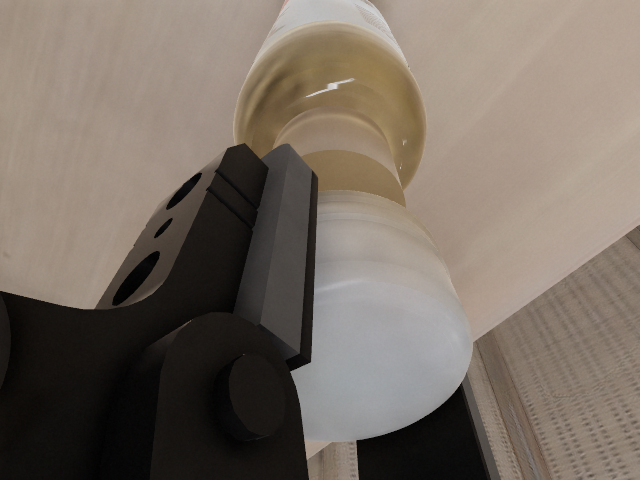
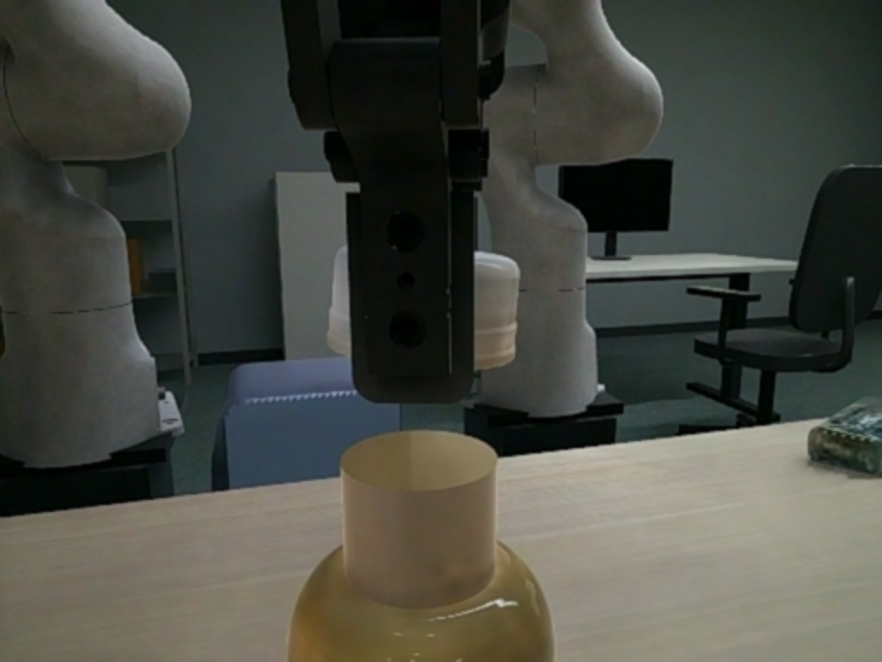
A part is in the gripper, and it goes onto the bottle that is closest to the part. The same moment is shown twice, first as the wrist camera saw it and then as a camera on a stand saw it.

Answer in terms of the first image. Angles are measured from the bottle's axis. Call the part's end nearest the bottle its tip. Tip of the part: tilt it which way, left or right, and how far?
4° to the right
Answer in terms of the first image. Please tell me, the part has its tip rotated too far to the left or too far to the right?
Too far to the left.
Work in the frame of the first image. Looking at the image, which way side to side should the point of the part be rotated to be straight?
Right
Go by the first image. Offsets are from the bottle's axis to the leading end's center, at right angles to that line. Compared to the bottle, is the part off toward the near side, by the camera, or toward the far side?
Toward the near side, 1.7 mm.
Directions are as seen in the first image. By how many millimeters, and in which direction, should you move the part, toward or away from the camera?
1.7 mm away from the camera
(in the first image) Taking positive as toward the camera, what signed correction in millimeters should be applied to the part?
-1.7 mm
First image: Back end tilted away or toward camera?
toward
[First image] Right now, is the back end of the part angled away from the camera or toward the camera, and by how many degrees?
Toward the camera, 4 degrees
